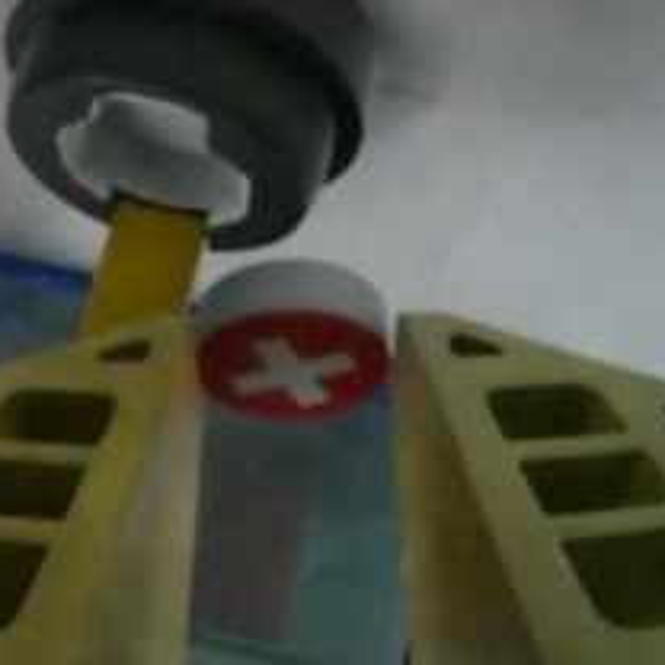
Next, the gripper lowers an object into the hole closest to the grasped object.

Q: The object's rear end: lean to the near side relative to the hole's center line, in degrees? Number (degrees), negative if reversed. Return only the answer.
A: 17

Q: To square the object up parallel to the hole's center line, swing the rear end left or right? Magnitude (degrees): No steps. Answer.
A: Left, 9 degrees

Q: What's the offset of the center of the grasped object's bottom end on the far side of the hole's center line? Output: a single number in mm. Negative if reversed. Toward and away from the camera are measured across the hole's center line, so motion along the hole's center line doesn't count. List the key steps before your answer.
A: Leading end at (291, 316), hole at (150, 170)
Gap along the axis ≈ 15.7 mm
Pushed straight in, it lands at (318, 202)
Its miss has a component of 16.7 px to the near side
Scale that way ≈ 3.76 px/mm
Offset = 16.7 / 3.76 = 4.4 mm
Answer: -4.4
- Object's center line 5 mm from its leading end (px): (291, 351)
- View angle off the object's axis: 54 degrees
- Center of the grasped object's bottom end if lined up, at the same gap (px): (112, 278)
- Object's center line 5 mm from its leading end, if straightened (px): (282, 355)
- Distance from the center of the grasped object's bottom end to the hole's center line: 22.0 mm
